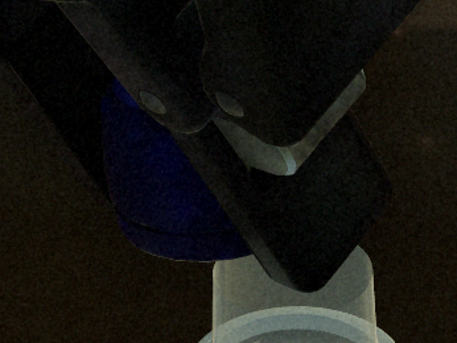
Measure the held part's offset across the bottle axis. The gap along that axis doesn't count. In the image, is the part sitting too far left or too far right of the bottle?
Left
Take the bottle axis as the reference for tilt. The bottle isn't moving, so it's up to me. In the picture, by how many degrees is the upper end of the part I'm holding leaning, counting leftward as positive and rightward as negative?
5°
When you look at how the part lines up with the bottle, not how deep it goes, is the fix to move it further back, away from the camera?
No
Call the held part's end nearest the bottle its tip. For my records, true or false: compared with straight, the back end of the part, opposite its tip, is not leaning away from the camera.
False
